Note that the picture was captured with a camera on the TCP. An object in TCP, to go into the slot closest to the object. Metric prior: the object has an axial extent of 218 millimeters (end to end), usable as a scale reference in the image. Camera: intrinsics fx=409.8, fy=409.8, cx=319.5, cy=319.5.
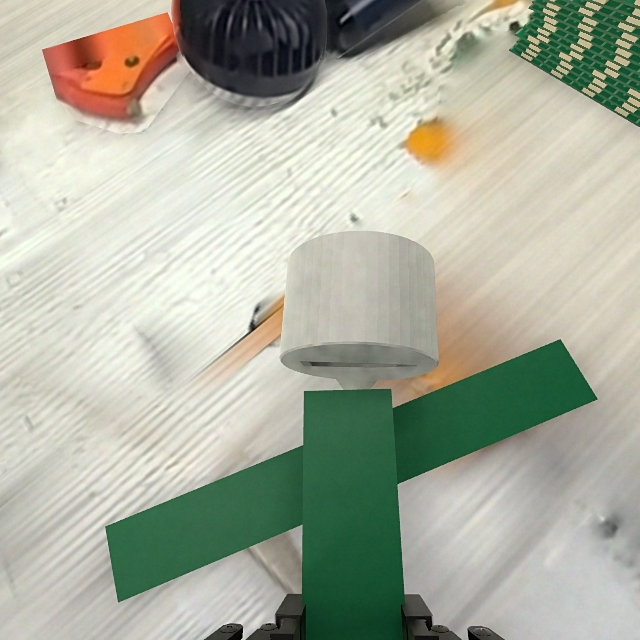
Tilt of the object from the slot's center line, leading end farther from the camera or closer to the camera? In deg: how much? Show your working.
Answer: If it were straight, the object would be seen about 80° from end-on
It's seen about 80° from end-on
Its back end leans 80 - 80 = 0°
Answer: 0°
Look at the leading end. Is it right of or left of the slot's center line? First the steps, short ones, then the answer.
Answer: Leading end at (347,389), slot at (357,365)
Gap along the axis ≈ 7.5 mm
Pushed straight in, it lands at (348,369)
Its miss has a component of 9.5 px left
Scale that way ≈ 2.85 px/mm
Offset = 9.5 / 2.85 = 3.3 mm
Answer: left
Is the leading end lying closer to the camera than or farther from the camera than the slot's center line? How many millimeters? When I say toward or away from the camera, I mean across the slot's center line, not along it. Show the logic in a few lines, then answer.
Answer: Leading end at (347,389), slot at (357,365)
Gap along the axis ≈ 7.5 mm
Pushed straight in, it lands at (348,369)
Its miss has a component of 3.9 px farther from the camera
Scale that way ≈ 0.64 px/mm
Offset = 3.9 / 0.64 = 6.1 mm
Answer: farther, 6.1 mm
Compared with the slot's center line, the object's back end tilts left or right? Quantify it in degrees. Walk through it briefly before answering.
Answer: Leading end at (347,389)
50 mm back along its center line: (351,549)
If it were straight, that would be at (342,549)
The difference has a component of 8.9 px right
At about 3.21 px/mm, that's 8.9 / 3.21 = 2.8 mm
Its back end leans asin(2.8 / 50) = 3° that way, so its leading end points left
Answer: right, 3°
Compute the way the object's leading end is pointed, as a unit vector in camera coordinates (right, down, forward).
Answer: [0.00, -0.94, 0.34]
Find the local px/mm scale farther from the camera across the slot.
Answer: 0.7
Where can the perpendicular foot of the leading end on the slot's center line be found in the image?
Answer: (357,387)
